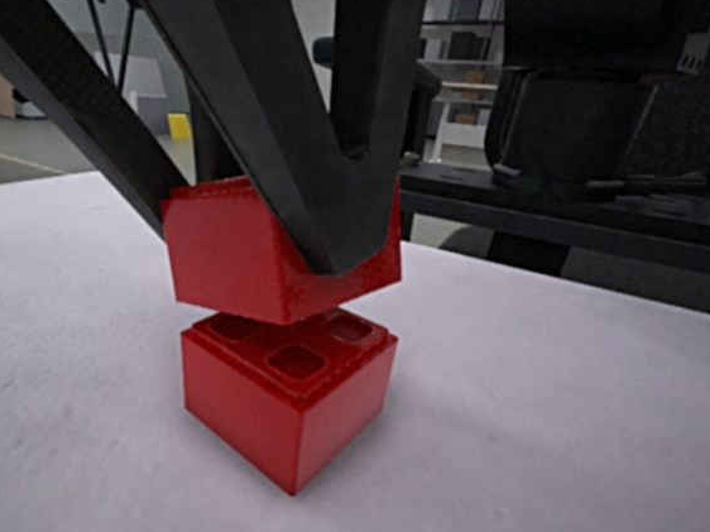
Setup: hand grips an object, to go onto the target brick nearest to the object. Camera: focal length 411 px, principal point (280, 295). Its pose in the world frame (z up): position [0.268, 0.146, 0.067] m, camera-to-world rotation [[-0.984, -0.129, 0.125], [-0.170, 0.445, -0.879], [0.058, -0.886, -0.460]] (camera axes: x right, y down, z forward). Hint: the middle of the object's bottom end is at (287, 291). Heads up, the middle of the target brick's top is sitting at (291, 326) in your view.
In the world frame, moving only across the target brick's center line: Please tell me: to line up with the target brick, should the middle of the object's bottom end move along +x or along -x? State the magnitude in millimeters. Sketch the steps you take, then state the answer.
Move right ≈ 1.4 mm, along [-0.99, -0.11, 0.00]
Move to the far side ≈ -1.6 mm, along [0.11, -0.99, 0.00]
x: 1.4 × -0.99 + -1.6 × 0.11 = -1.6 mm
Final answer: -x, 1.6 mm
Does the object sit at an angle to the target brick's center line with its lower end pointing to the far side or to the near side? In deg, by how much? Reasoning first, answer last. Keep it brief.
If it were straight, the object would be seen about 63° from end-on
It's seen about 77° from end-on
Its back end leans 77 - 63 = 14° to the far side, so its lower end points to the near side
Final answer: Near side, 14°
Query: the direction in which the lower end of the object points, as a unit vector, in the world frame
[-0.20, 0.21, -0.96]
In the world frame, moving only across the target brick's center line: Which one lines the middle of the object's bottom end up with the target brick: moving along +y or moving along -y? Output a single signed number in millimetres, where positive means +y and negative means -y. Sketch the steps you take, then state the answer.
Move right ≈ 1.4 mm, along [-0.99, -0.11, 0.00]
Move to the far side ≈ -1.6 mm, along [0.11, -0.99, 0.00]
y: 1.4 × -0.11 + -1.6 × -0.99 = 1.4 mm
Final answer: 1.4
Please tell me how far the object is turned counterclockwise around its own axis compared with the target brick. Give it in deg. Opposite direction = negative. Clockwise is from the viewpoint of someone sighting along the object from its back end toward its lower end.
-4
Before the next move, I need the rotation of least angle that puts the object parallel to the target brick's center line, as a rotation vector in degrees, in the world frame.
[-12, -11, 0]
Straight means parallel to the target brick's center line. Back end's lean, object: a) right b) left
b
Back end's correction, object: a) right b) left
a
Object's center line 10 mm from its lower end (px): (282, 239)
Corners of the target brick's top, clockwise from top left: (186, 324), (285, 281), (393, 329), (301, 397)
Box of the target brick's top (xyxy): [186, 281, 393, 397]
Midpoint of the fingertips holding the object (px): (272, 261)
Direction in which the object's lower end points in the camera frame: [0.10, 0.97, 0.23]
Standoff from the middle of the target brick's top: 6.7 mm
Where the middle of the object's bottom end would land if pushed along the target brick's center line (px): (285, 321)
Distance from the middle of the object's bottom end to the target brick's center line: 2.2 mm
